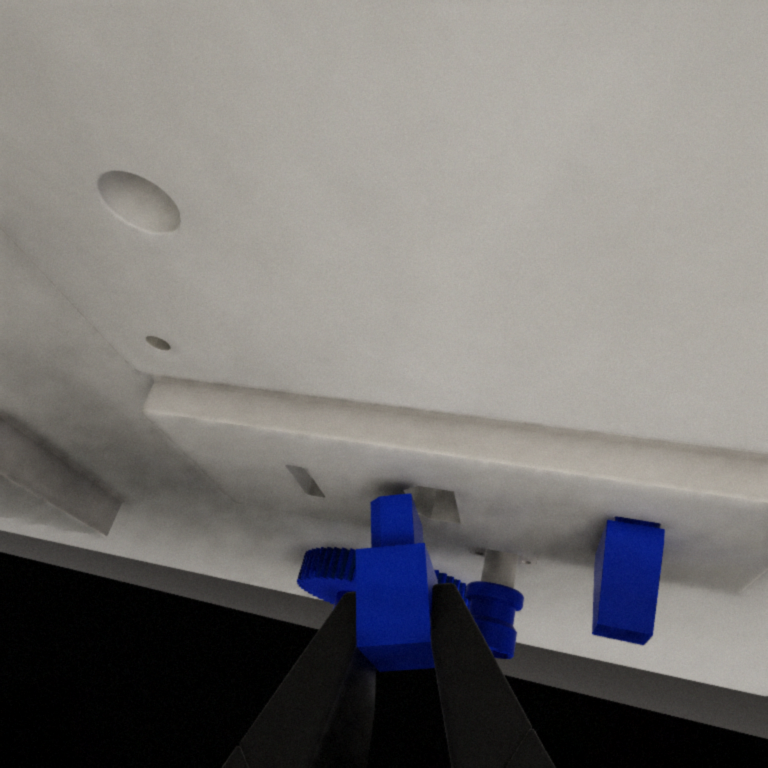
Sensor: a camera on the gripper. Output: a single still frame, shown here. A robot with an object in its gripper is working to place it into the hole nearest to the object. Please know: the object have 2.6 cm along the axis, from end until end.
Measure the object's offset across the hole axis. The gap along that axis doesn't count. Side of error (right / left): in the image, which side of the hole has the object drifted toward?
Left

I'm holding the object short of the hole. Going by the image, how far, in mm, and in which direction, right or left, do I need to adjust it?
6.4 mm, right

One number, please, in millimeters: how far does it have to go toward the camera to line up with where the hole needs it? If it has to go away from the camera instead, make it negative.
-4.4 mm

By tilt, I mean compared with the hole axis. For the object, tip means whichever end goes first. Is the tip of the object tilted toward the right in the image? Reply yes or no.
no

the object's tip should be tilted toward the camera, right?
yes

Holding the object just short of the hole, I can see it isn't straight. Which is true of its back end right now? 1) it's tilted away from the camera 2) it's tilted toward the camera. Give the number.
2
